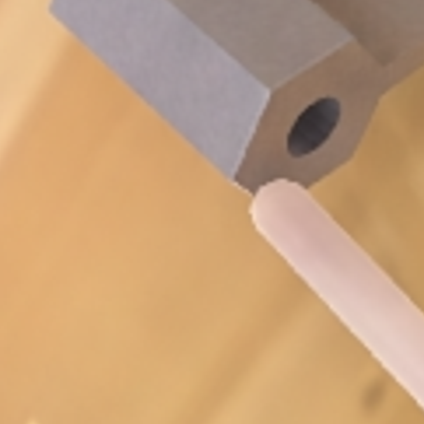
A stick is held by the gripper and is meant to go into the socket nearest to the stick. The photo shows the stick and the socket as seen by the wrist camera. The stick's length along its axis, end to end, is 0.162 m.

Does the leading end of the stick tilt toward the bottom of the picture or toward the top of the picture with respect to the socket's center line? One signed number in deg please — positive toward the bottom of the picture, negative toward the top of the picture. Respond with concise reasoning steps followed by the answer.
Leading end at (264, 191)
20 mm back along its center line: (363, 298)
If it were straight, that would be at (370, 289)
The difference has a component of 10.8 px toward the bottom of the picture
At about 8.25 px/mm, that's 10.8 / 8.25 = 1.3 mm
Its tail end leans asin(1.3 / 20) = 4° that way, so its leading end points toward the top of the picture
Answer: -4
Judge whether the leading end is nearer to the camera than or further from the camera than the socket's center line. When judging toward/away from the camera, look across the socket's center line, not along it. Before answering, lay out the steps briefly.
Leading end at (264, 191), socket at (313, 127)
Gap along the axis ≈ 4.3 mm
Pushed straight in, it lands at (242, 171)
Its miss has a component of 23.3 px nearer to the camera
Scale that way ≈ 3.9 px/mm
Offset = 23.3 / 3.9 = 6.0 mm
Answer: Nearer
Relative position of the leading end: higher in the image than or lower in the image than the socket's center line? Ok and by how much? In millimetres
10.4 mm lower
